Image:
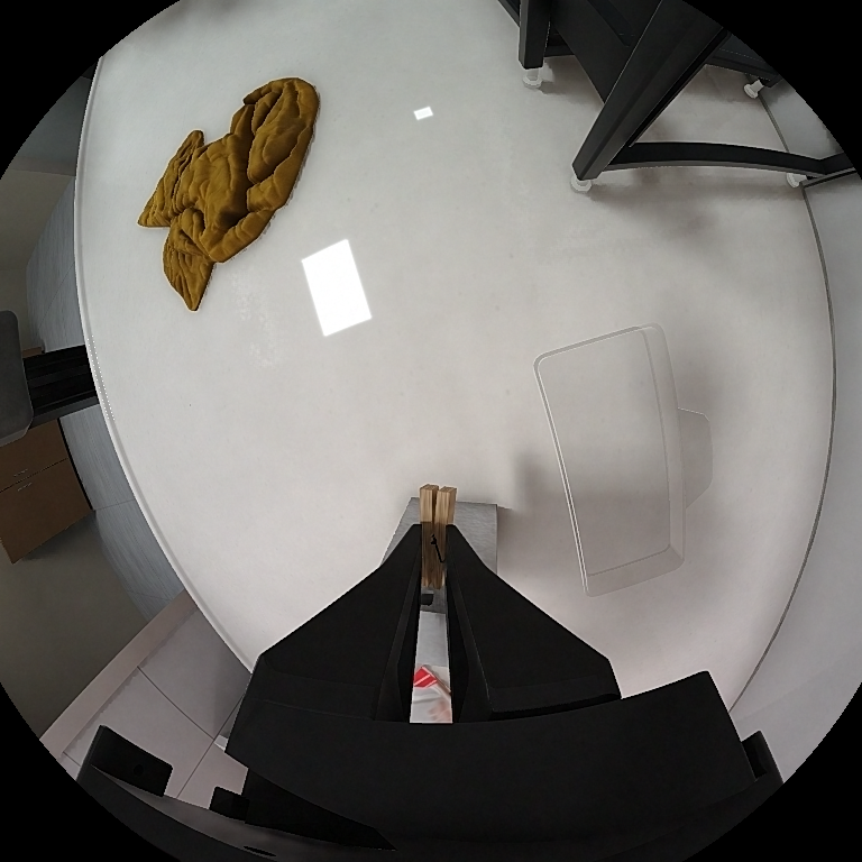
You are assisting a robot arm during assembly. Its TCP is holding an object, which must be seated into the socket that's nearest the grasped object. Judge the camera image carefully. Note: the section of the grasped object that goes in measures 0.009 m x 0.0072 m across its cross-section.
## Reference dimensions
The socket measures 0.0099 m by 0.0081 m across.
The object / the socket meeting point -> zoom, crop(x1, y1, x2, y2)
crop(380, 490, 510, 620)
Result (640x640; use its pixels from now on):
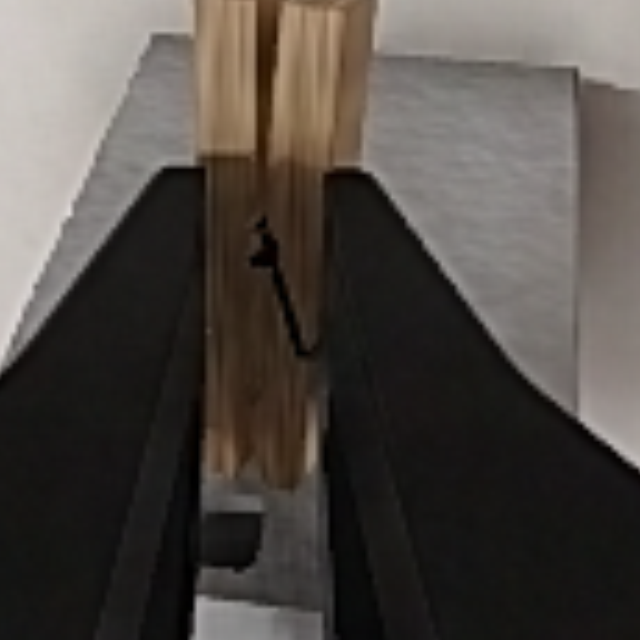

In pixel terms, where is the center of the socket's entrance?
[196, 527]

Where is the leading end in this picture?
[266, 463]

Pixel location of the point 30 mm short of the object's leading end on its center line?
[283, 81]

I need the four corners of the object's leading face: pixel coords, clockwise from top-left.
[233, 432], [333, 455], [301, 497], [197, 471]

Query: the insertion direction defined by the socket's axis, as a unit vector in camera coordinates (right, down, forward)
[-0.01, 0.95, 0.30]

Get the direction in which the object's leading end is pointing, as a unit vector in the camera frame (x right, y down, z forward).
[-0.04, 0.99, 0.11]

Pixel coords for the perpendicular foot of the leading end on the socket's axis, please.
[196, 464]

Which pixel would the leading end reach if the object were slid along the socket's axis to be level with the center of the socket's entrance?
[264, 525]

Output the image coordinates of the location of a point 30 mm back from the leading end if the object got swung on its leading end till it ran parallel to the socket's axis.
[274, 120]

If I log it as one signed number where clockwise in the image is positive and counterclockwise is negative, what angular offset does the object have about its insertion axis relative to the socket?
13.7°

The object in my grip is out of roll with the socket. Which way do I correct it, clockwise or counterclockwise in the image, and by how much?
Counterclockwise, by 13.7°.

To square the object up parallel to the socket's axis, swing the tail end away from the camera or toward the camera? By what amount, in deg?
Toward, 11.5°

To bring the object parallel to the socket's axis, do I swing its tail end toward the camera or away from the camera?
Toward

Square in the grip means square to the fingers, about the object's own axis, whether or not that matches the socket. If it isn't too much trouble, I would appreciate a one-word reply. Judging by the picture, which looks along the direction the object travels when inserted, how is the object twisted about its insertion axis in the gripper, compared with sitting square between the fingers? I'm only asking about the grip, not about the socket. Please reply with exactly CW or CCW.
CW

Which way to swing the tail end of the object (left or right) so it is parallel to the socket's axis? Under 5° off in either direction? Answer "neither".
neither

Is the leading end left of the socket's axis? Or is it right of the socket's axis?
Right

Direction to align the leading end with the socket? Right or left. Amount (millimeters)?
Left, 5.1 mm

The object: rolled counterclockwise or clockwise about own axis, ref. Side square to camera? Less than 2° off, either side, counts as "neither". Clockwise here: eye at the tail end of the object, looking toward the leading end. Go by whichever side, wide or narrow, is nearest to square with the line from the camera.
Clockwise
